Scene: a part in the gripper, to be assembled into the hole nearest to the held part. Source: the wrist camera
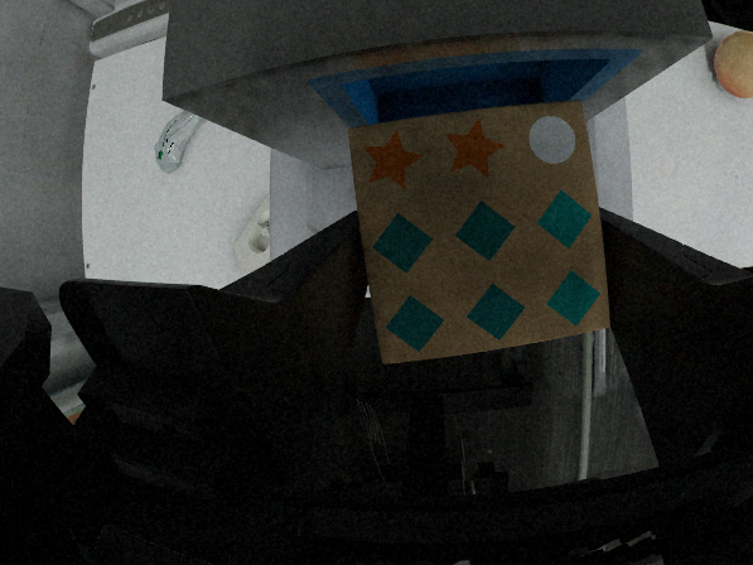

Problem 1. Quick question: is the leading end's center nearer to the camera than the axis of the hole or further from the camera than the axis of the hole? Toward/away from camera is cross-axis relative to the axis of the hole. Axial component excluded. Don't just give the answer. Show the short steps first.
Leading end at (461, 133), hole at (471, 105)
Gap along the axis ≈ 5.2 mm
Pushed straight in, it lands at (459, 117)
Its miss has a component of 10.1 px further from the camera
Scale that way ≈ 0.88 px/mm
Offset = 10.1 / 0.88 = 11.5 mm
=> Further
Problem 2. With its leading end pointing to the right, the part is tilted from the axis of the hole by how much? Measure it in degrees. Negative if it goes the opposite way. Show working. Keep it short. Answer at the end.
Leading end at (461, 133)
50 mm back along its center line: (483, 295)
If it were straight, that would be at (482, 295)
The difference has a component of 0.7 px to the right
At about 3.27 px/mm, that's 0.7 / 3.27 = 0.2 mm
Its back end leans asin(0.2 / 50) = 0° that way
=> 0
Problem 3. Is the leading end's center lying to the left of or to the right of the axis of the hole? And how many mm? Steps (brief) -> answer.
Leading end at (461, 133), hole at (471, 105)
Gap along the axis ≈ 5.2 mm
Pushed straight in, it lands at (459, 117)
Its miss has a component of 13.6 px to the left
Scale that way ≈ 3.41 px/mm
Offset = 13.6 / 3.41 = 4.0 mm
=> Left, 4.0 mm
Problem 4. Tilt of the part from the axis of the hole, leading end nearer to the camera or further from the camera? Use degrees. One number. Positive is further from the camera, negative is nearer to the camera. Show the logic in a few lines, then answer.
If it were straight, the part would be seen about 78° from end-on
It's seen about 78° from end-on
Its back end leans 78 - 78 = 0°
=> 0
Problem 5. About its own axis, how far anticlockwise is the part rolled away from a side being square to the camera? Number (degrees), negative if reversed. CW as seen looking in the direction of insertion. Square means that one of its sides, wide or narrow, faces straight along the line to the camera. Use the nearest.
-5
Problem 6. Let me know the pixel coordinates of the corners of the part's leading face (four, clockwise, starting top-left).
(346, 124), (583, 97), (531, 141), (381, 160)
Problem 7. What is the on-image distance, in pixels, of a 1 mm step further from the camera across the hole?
1.0
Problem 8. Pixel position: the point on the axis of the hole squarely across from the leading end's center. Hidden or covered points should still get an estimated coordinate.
(473, 123)
